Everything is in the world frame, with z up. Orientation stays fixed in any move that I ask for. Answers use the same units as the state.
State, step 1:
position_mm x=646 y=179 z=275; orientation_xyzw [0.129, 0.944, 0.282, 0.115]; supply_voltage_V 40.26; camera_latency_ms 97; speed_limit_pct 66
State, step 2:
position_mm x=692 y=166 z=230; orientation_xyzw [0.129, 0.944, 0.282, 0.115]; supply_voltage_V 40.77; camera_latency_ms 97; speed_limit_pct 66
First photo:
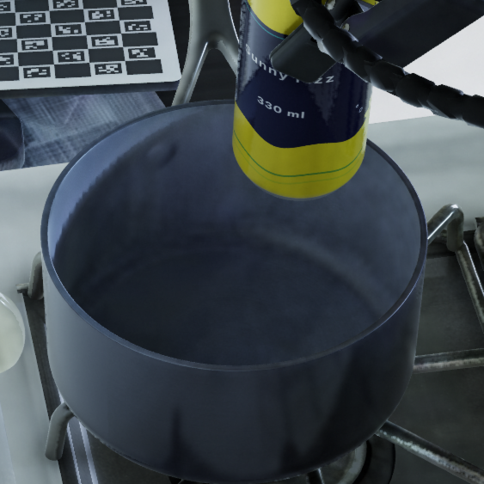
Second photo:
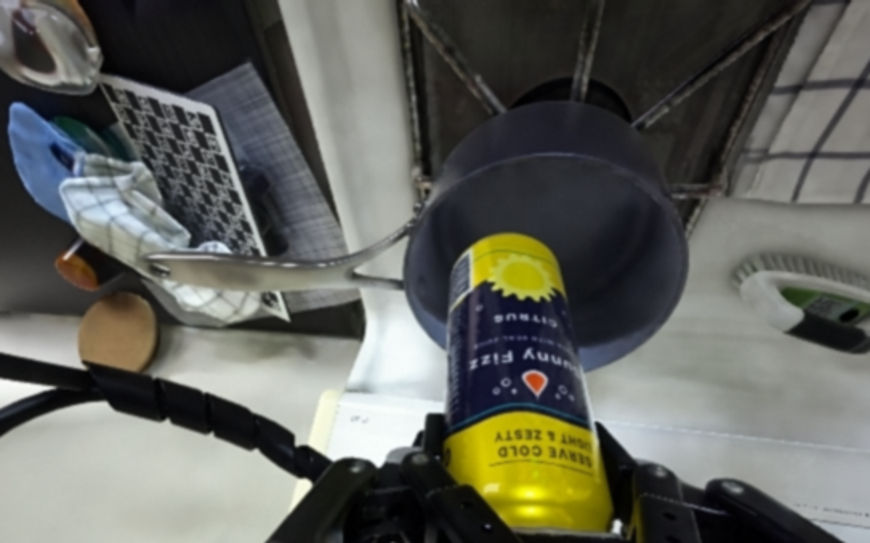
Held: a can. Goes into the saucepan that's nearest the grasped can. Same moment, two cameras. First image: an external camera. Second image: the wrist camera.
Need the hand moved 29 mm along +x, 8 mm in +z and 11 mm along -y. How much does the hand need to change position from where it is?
x=29 y=-11 z=8
